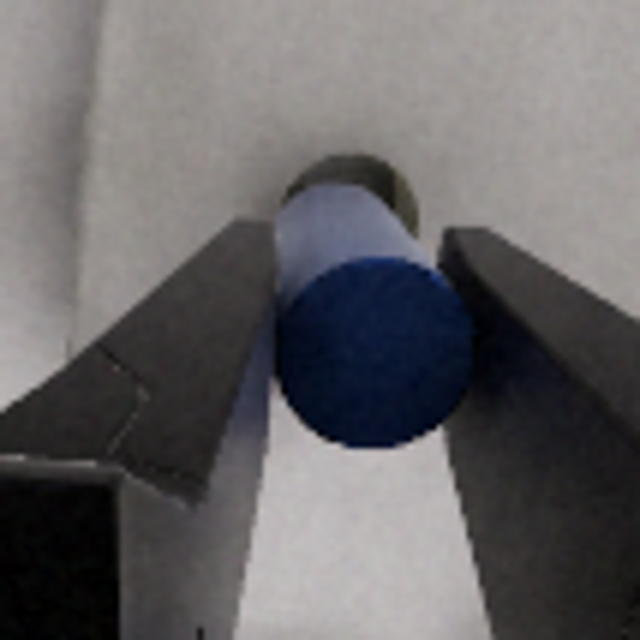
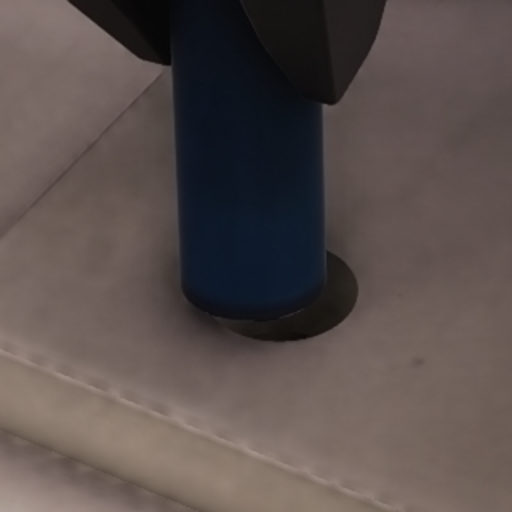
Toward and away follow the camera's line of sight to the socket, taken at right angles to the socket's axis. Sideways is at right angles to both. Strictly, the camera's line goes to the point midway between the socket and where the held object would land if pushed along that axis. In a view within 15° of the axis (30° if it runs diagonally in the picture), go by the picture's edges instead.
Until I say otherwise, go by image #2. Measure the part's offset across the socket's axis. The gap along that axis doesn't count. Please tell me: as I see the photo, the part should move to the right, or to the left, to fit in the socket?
To the right
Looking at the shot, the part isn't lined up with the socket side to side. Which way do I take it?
Right
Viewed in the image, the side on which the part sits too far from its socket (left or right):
Left
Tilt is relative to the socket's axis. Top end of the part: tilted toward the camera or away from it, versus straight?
Away
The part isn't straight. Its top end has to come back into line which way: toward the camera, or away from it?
toward
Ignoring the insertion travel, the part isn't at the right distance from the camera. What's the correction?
Move it farther from the camera.
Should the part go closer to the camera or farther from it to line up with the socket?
Farther
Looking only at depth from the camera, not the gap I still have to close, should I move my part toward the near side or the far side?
Toward the far side.
